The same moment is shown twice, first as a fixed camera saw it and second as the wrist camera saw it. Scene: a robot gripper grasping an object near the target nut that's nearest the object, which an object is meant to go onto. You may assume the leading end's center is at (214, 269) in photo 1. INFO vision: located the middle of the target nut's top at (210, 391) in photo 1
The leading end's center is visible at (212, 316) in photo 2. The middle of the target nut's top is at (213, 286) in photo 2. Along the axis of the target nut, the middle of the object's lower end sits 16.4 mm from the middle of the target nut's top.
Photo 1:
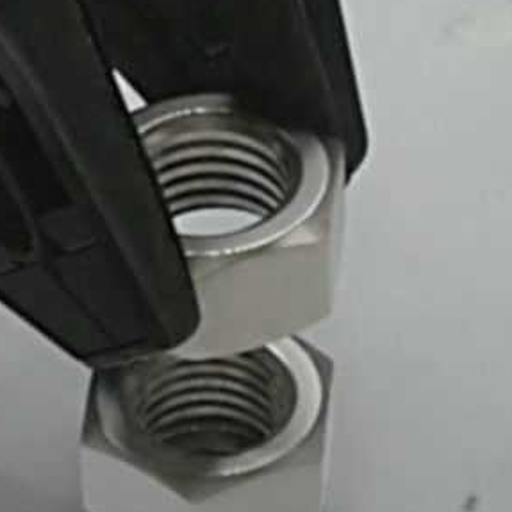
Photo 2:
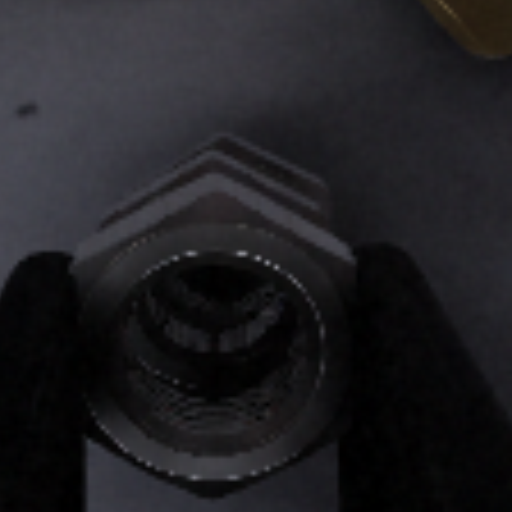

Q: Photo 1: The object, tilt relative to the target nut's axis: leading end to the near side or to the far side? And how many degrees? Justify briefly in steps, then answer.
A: Leading end at (214, 269)
10 mm back along its center line: (208, 189)
If it were straight, that would be at (213, 190)
The difference has a component of 1.3 px to the far side
At about 7.5 px/mm, that's 1.3 / 7.5 = 0.2 mm
Its back end leans asin(0.2 / 10) = 1° that way, so its leading end points to the near side
=> 1 degree to the near side
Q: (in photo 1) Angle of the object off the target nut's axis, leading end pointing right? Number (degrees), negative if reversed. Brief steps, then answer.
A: Leading end at (214, 269)
10 mm back along its center line: (208, 189)
If it were straight, that would be at (213, 190)
The difference has a component of 5.2 px left
At about 10.98 px/mm, that's 5.2 / 10.98 = 0.5 mm
Its back end leans asin(0.5 / 10) = 3° that way, so its leading end points right
=> 3
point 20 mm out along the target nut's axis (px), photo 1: (209, 240)
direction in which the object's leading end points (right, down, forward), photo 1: [0.06, 0.70, 0.71]
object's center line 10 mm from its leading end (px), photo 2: (214, 348)
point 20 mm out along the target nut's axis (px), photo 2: (214, 330)
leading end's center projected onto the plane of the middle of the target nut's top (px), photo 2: (211, 282)
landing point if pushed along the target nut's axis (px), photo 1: (214, 391)
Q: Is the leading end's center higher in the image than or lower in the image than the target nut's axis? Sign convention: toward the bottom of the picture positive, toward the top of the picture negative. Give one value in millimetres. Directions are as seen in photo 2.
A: -0.4
